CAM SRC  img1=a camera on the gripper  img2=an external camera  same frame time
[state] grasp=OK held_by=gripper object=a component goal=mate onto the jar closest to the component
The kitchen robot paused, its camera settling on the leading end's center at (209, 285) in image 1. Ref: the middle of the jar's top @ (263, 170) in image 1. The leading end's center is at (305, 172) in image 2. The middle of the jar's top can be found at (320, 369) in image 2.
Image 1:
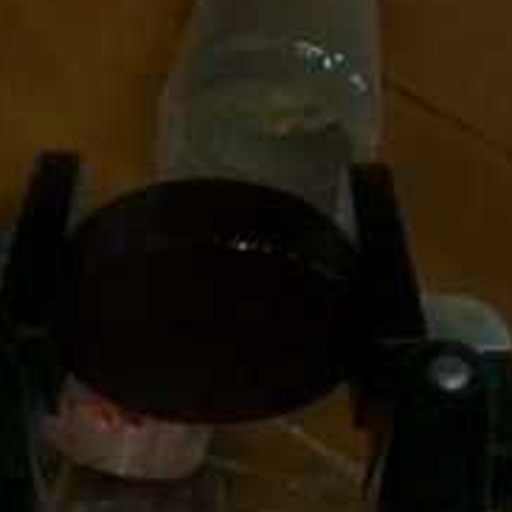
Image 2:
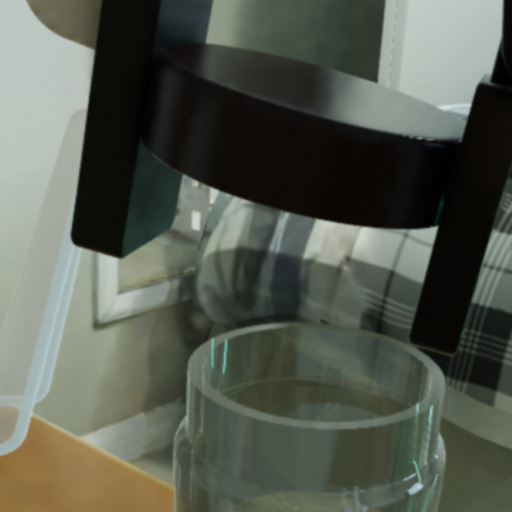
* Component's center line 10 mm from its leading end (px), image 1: (208, 338)
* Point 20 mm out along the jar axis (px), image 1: (249, 253)
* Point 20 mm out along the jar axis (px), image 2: (330, 243)
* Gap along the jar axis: 29.2 mm
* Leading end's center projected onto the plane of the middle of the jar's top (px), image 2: (291, 359)
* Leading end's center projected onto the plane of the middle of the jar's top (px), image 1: (236, 159)
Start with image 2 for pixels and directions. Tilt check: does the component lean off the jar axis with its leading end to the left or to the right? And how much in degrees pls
Left, 8 degrees
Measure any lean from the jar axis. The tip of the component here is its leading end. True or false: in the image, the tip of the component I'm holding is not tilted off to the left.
False
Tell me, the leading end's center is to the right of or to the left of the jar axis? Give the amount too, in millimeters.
Left, 4.4 mm
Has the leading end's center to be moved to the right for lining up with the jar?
Yes
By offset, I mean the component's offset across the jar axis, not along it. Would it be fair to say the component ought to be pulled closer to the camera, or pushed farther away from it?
pulled
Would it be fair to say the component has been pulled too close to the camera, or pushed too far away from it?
pushed
